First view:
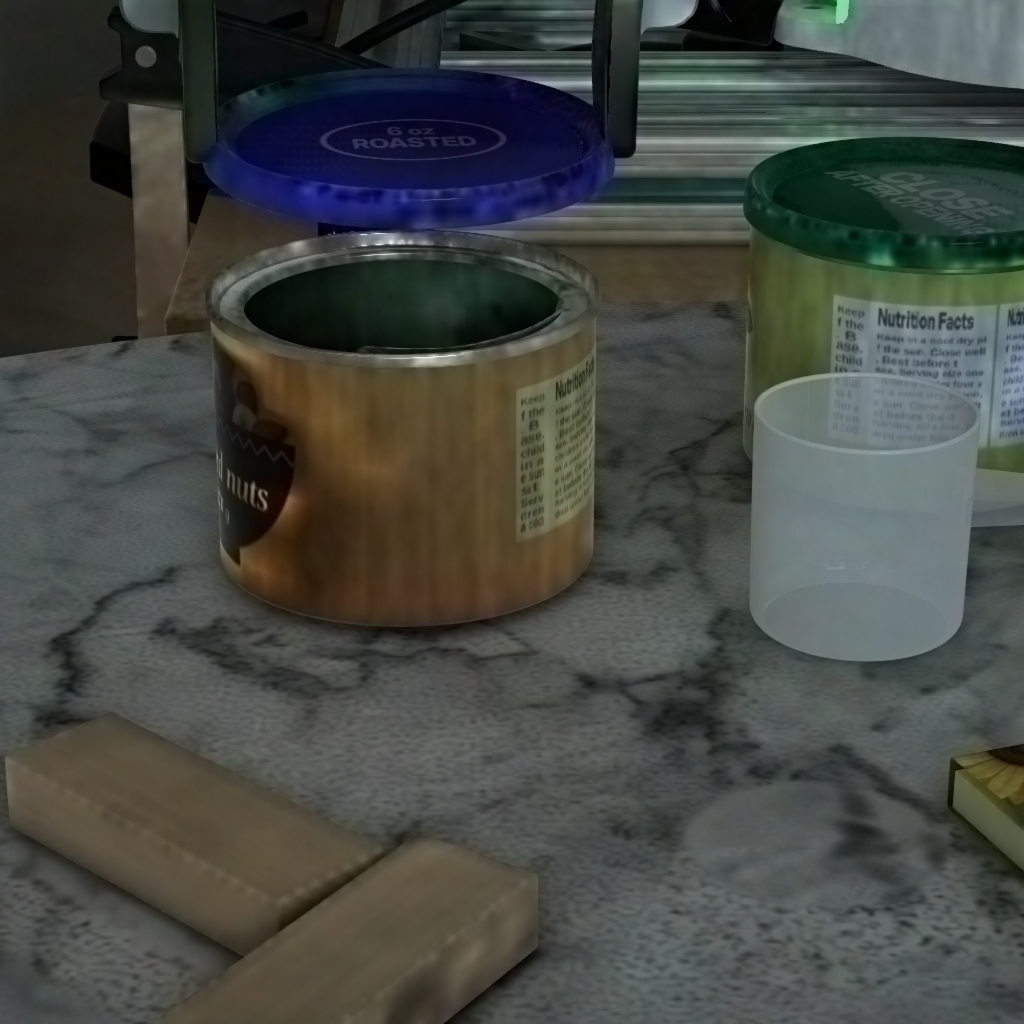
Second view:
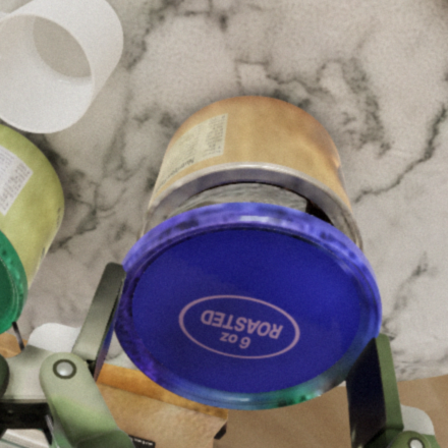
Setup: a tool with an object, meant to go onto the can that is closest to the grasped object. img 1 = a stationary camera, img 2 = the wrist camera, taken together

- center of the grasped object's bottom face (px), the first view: (409, 160)
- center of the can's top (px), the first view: (403, 288)
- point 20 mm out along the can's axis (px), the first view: (401, 199)
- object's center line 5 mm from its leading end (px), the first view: (409, 137)
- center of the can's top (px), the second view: (248, 265)
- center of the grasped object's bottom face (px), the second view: (245, 315)
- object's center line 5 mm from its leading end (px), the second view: (245, 326)
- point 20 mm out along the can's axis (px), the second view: (247, 303)
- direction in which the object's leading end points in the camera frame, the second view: [0.10, -0.51, 0.85]
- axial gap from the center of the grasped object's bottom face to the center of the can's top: 29.6 mm
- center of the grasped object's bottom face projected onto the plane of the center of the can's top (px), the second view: (248, 256)
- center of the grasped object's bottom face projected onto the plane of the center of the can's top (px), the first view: (411, 293)

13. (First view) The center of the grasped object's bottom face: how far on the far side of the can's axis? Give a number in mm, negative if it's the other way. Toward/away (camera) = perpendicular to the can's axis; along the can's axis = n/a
-4.0

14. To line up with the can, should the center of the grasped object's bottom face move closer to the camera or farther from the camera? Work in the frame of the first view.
farther

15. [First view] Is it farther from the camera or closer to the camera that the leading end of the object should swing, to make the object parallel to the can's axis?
closer

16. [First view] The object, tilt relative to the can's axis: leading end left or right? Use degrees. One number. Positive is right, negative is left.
-1.1
